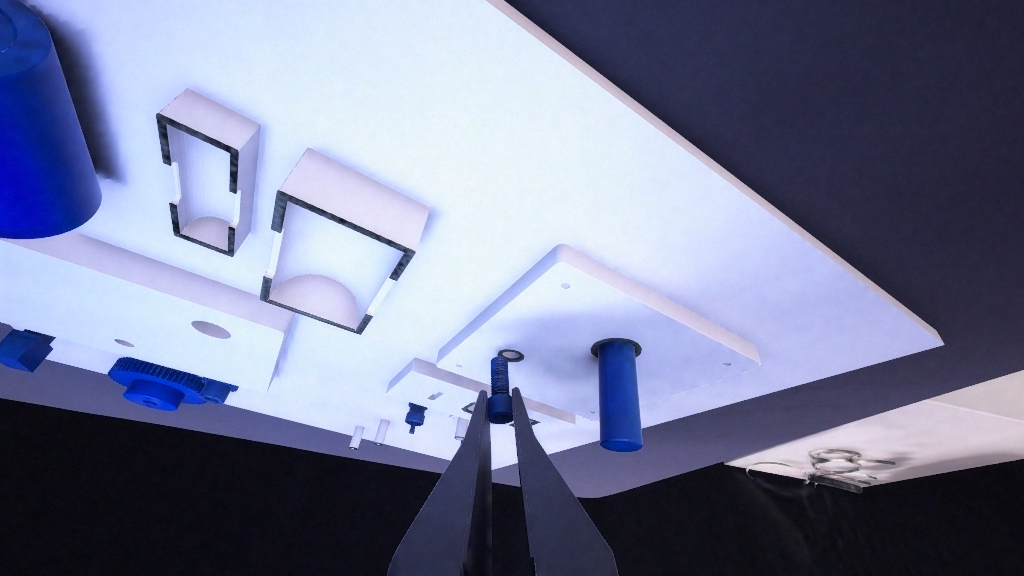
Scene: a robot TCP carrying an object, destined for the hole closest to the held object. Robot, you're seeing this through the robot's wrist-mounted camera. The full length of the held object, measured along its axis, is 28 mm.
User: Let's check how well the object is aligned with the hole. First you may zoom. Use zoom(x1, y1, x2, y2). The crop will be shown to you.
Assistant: zoom(440, 290, 560, 410)
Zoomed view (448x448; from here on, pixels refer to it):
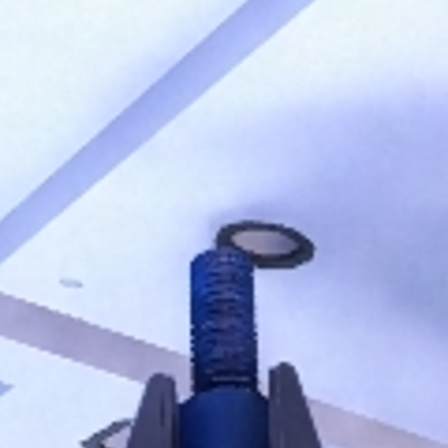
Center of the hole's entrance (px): (264, 246)
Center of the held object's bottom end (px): (221, 265)
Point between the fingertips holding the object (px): (230, 406)
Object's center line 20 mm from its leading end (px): (226, 412)
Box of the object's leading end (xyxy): [188, 247, 253, 282]
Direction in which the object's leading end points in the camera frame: [-0.05, -0.73, 0.68]
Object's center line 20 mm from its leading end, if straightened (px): (200, 420)
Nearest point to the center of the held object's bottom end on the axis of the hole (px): (259, 285)

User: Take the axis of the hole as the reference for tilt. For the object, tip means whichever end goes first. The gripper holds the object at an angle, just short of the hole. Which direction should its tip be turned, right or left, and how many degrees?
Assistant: Right, 9 degrees

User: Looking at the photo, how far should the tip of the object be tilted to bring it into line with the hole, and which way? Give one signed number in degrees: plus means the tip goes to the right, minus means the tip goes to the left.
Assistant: 9°

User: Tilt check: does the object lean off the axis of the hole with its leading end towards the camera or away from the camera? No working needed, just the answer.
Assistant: Away

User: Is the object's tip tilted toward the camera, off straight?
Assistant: No.

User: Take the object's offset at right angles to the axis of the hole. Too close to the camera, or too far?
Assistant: Too close.

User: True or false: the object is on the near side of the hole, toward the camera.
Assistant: True
